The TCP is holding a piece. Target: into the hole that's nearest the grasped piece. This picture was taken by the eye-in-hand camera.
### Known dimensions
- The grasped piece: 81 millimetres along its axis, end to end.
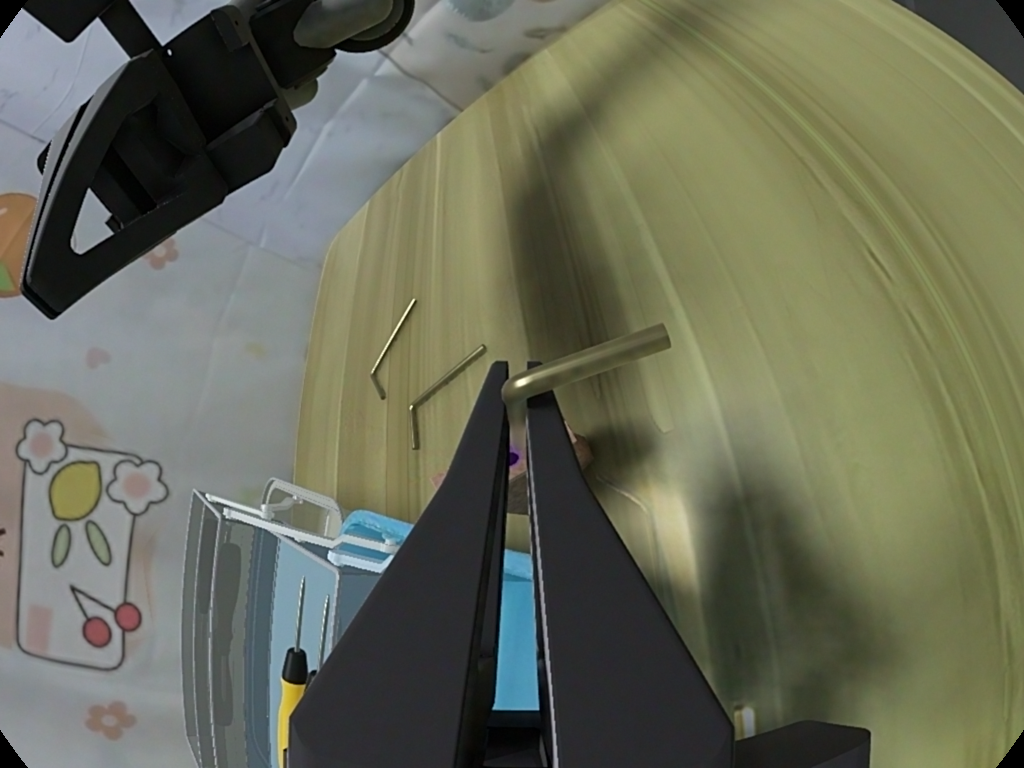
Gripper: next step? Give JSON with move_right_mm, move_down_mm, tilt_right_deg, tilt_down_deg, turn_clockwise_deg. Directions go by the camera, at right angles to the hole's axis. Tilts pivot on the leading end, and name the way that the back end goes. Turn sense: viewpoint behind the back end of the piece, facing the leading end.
{"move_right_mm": -3.6, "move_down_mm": 3.5, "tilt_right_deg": -1, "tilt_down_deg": 2, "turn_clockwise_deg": 0}

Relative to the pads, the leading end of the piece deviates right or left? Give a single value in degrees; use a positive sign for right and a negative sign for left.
0

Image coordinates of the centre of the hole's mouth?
(508, 455)

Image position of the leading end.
(519, 444)

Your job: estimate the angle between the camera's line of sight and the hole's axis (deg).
4 deg

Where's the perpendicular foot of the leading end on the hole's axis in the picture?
(508, 455)

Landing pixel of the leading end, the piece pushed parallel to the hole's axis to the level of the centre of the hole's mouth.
(519, 445)

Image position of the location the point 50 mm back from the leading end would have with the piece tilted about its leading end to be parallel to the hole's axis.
(515, 422)

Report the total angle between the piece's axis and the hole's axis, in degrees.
2 deg
